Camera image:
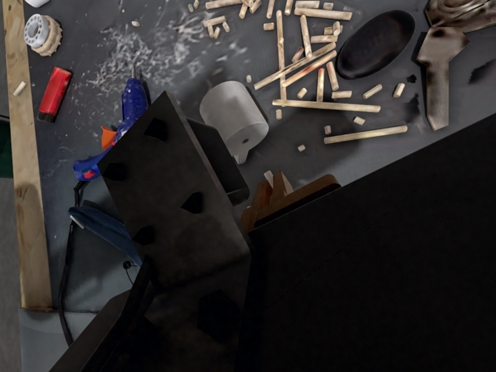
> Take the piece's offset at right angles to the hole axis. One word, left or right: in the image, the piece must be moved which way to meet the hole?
left
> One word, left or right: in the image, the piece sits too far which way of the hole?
right
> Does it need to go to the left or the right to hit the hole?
left
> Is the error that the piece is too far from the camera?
No
